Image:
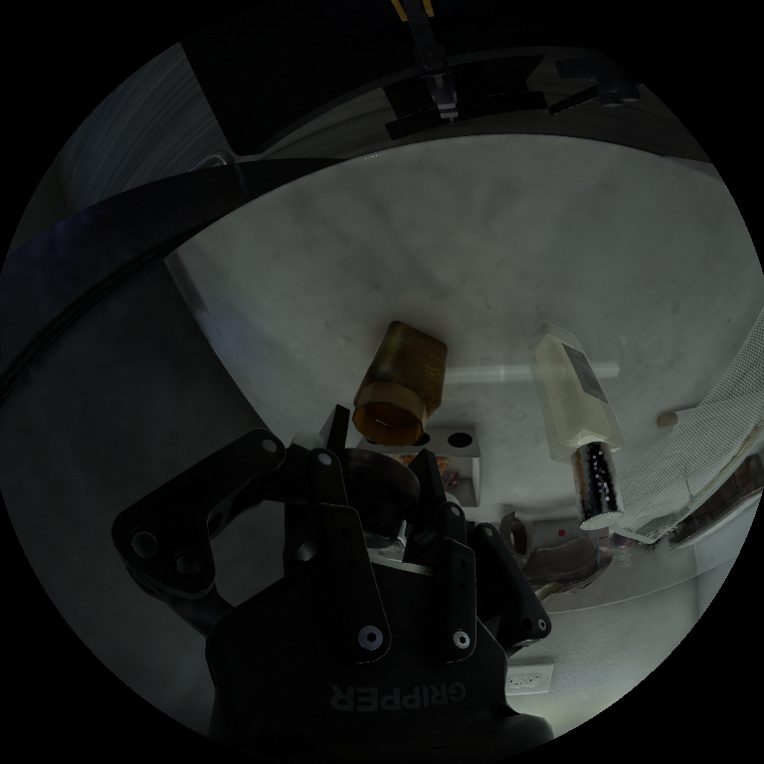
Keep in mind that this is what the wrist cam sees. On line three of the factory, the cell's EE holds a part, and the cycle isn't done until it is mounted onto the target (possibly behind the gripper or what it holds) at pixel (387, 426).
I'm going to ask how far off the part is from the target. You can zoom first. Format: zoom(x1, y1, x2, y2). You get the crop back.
zoom(300, 370, 470, 540)
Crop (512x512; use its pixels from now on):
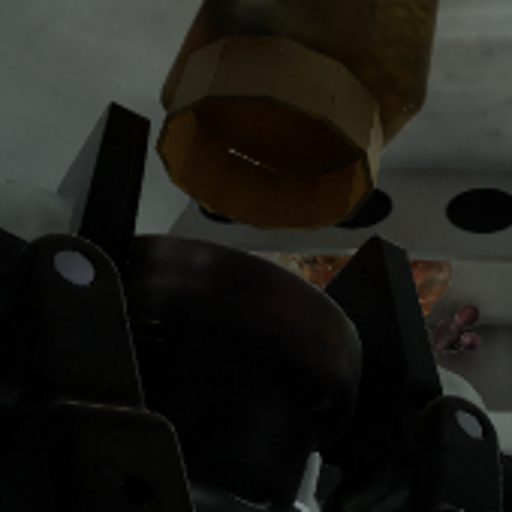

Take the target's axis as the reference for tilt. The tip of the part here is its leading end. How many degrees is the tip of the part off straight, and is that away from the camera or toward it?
5°, away from the camera

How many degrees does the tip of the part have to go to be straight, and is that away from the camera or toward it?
5°, toward the camera

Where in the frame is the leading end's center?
[215, 317]

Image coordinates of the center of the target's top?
[263, 169]

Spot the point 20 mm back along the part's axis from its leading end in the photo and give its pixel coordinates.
[181, 430]

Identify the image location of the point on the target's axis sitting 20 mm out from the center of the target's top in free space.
[236, 266]

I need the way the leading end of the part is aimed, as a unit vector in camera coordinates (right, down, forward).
[0.22, -0.61, 0.76]

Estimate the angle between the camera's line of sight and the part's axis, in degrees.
60°

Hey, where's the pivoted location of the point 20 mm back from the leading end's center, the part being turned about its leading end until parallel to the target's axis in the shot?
[181, 435]

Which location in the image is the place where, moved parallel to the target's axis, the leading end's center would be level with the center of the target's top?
[257, 168]
